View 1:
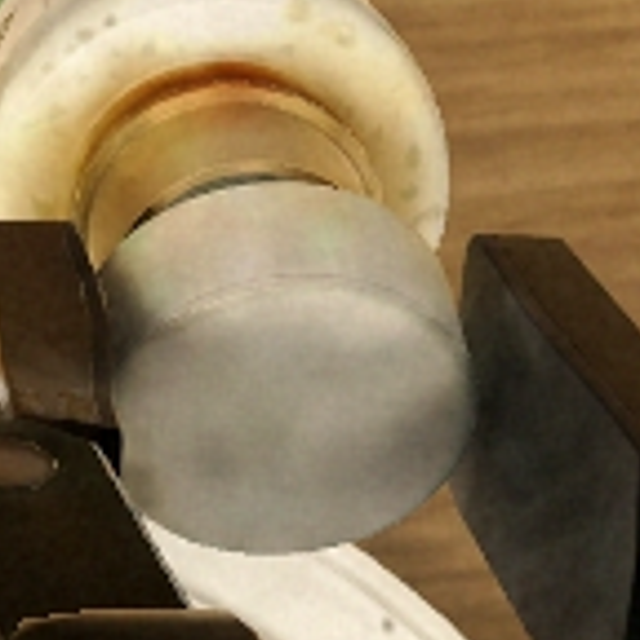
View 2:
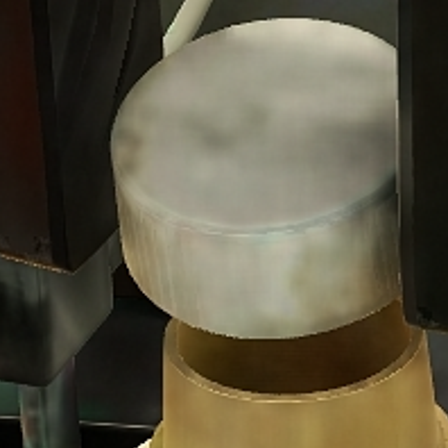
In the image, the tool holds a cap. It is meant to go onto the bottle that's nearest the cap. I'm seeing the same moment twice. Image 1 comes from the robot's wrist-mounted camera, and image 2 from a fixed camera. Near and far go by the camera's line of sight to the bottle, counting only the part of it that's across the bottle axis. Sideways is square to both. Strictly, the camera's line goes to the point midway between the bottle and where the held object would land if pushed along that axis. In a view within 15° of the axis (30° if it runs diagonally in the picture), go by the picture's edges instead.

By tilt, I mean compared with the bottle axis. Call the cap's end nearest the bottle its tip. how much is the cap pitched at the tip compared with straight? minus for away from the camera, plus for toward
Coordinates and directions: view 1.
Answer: +15°
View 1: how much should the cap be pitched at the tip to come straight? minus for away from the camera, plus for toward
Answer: -15°
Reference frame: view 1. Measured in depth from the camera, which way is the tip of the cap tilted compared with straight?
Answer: Toward the camera
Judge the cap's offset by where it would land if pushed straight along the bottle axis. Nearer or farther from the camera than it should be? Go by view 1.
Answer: nearer
